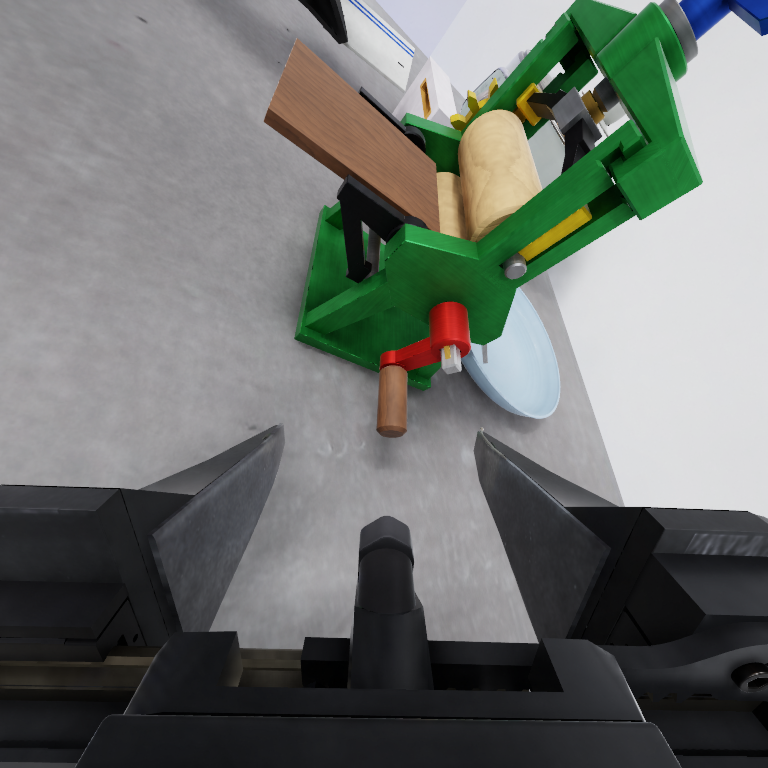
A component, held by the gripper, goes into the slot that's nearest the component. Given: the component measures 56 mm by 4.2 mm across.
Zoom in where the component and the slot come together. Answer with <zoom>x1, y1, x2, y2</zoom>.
<zoom>290, 0, 490, 200</zoom>
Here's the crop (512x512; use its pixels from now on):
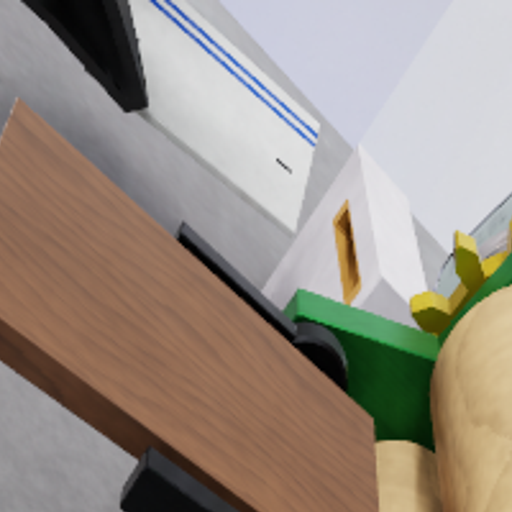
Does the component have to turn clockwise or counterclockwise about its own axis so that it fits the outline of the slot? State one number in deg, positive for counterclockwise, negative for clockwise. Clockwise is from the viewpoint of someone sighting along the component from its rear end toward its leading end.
21
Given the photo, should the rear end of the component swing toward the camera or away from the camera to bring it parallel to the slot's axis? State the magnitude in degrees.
toward, 4°
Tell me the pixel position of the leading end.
(306, 182)
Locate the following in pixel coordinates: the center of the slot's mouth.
(346, 252)
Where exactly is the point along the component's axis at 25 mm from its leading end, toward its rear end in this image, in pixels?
(258, 140)
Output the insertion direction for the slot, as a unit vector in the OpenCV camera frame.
[0.79, 0.23, 0.56]
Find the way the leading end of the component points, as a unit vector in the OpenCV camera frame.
[0.85, 0.24, 0.47]
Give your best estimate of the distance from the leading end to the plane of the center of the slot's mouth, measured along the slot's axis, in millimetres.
22.8 mm
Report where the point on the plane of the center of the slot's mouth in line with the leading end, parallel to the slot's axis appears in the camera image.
(344, 221)
